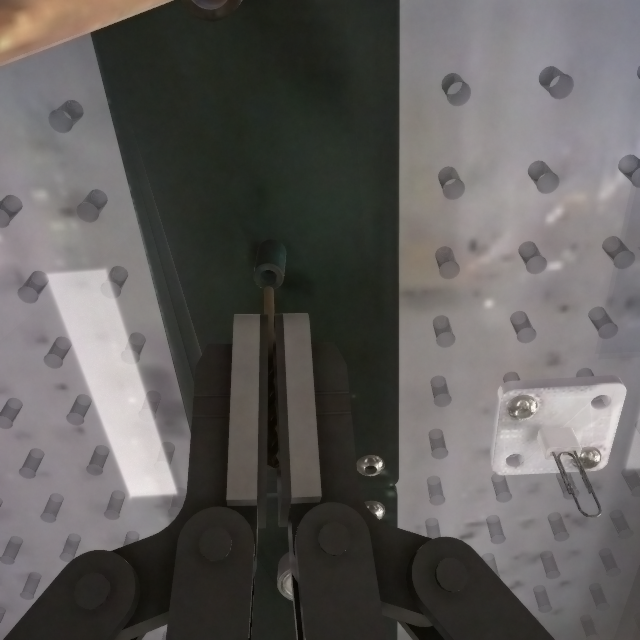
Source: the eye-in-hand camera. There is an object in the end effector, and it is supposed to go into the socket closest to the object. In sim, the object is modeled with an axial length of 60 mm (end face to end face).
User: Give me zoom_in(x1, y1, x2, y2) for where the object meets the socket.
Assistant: zoom_in(200, 230, 310, 340)
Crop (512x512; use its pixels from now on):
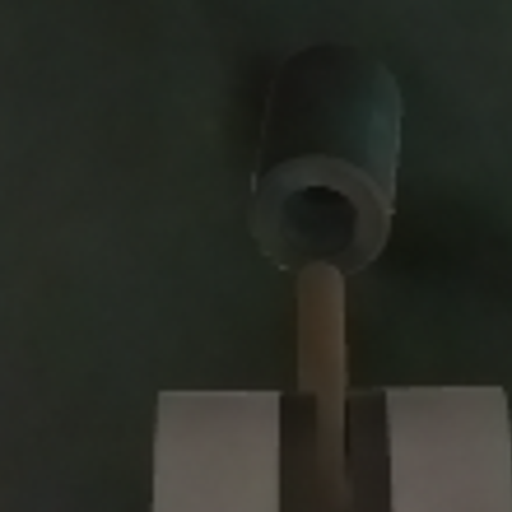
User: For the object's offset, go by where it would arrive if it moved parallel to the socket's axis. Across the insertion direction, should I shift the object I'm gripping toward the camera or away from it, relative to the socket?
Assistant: I should shift it toward the camera.
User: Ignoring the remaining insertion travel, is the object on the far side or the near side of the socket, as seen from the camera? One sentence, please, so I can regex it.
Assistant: It is on the far side.
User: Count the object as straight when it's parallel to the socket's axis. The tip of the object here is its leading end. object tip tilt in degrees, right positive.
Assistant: -4.7
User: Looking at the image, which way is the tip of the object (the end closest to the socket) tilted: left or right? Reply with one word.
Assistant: left
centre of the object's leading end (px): x=319, y=278
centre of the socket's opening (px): x=318, y=221
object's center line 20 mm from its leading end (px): x=325, y=492
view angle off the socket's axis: 30.6°
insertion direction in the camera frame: [0.00, -0.56, 0.83]
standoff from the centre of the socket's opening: 4 mm
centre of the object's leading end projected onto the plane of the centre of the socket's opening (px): x=323, y=246
